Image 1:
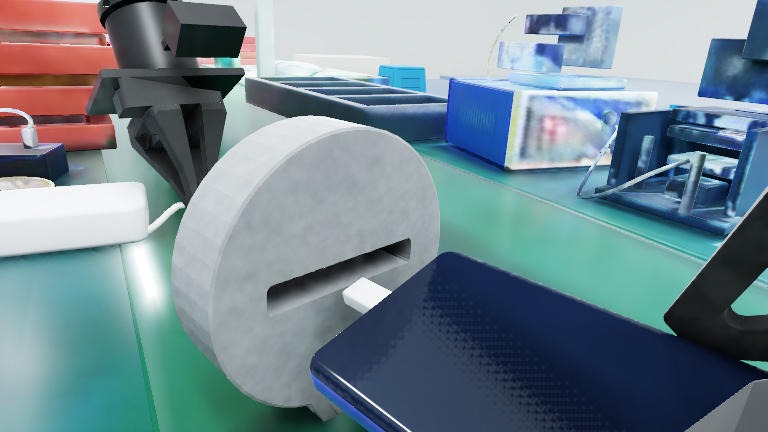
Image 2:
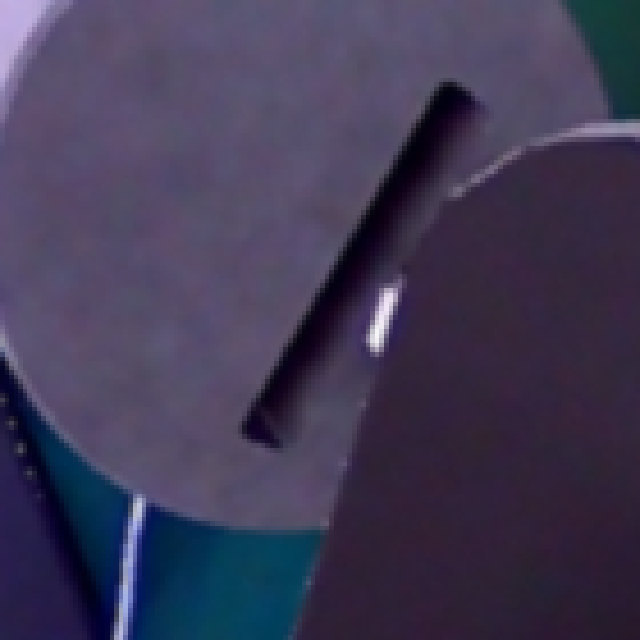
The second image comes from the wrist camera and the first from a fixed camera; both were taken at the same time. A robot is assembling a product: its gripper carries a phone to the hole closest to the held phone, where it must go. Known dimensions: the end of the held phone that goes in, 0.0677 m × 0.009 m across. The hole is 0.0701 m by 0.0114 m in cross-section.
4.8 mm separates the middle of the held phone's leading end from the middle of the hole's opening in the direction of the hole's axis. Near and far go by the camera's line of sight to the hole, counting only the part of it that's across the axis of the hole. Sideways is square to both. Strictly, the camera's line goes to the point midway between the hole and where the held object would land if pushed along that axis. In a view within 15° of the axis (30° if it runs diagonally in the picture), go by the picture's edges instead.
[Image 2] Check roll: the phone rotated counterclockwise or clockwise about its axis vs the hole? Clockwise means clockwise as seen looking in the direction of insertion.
Counterclockwise
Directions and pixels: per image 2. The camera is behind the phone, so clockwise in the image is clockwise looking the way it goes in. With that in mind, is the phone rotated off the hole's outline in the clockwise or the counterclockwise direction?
It's rotated off in the counterclockwise direction.
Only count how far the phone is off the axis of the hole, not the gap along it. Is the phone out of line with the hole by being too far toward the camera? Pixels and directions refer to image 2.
No
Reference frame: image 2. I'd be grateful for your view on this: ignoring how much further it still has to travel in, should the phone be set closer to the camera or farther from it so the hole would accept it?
closer
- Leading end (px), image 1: (353, 289)
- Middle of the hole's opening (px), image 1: (347, 272)
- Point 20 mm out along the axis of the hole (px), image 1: (384, 292)
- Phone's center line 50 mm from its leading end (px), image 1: (462, 348)
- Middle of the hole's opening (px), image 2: (359, 283)
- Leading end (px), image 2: (388, 316)
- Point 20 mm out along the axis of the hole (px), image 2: (413, 347)
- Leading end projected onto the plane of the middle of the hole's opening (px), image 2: (376, 301)
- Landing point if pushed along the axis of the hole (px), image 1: (344, 284)
